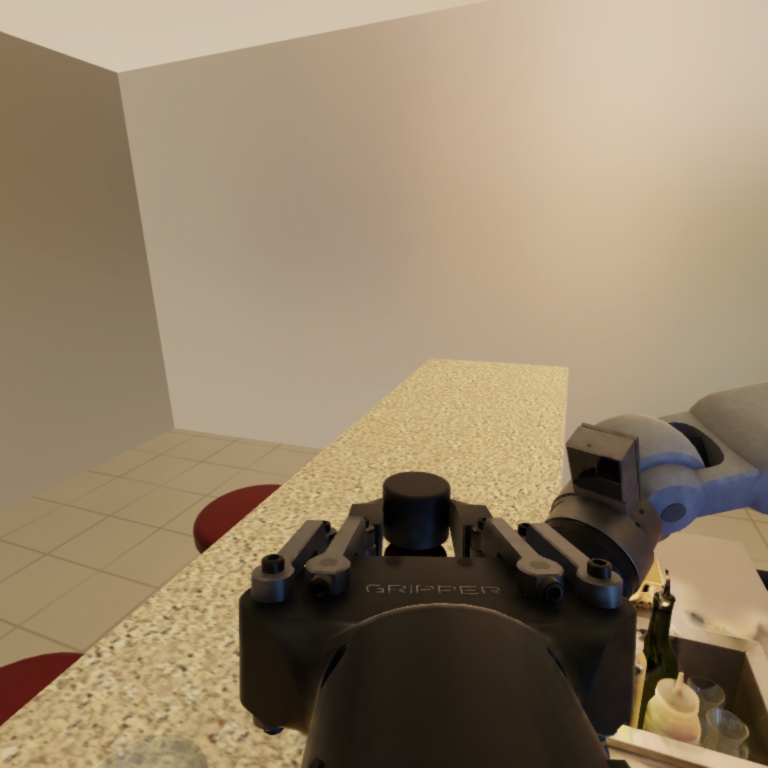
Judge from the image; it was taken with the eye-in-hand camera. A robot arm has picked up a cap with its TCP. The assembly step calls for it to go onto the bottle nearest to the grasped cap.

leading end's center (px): (415, 531)
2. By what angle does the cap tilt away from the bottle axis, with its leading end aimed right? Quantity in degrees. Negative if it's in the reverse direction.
-2
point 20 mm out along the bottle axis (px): (415, 513)
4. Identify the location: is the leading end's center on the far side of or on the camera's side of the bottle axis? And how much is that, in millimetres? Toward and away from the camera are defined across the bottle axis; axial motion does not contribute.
far side, 12 mm
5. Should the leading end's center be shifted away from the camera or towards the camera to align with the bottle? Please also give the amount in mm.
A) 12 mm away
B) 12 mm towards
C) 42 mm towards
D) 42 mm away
B
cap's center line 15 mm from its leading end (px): (416, 501)
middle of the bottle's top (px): (415, 553)
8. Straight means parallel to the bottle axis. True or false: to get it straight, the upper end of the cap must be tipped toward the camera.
True
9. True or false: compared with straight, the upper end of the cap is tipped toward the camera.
False
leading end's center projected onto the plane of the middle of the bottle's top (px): (415, 537)
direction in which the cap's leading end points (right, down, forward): [-0.01, 0.98, 0.20]
